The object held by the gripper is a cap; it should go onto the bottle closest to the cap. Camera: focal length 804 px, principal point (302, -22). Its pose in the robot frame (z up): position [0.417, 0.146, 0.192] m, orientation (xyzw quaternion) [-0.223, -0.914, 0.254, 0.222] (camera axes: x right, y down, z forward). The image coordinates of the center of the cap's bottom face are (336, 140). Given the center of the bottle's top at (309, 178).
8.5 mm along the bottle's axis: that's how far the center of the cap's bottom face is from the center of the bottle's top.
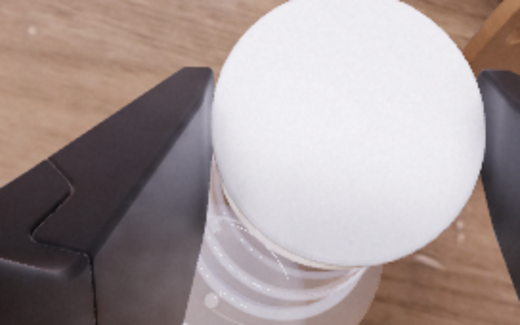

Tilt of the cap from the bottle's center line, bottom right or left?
right
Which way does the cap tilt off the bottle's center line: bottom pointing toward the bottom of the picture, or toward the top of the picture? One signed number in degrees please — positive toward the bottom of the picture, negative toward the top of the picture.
-16.1
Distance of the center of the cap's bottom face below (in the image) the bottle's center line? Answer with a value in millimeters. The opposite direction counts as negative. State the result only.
-3
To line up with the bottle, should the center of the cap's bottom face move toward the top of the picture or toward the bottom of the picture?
down
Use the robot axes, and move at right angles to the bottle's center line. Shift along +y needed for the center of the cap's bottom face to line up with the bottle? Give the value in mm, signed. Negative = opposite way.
2
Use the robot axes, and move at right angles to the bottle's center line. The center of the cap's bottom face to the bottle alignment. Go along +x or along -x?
+x
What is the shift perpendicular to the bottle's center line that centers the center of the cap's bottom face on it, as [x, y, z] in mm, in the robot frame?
[2.8, 1.6, 0.0]
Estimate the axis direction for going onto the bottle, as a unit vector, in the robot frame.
[0.00, 0.00, -1.00]
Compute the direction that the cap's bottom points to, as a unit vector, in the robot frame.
[-0.34, -0.11, -0.93]
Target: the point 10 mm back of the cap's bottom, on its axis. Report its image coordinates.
(343, 129)
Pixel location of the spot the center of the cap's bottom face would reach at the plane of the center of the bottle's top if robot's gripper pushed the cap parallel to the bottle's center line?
(318, 162)
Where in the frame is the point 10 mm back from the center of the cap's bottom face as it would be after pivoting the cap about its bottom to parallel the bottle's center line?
(359, 111)
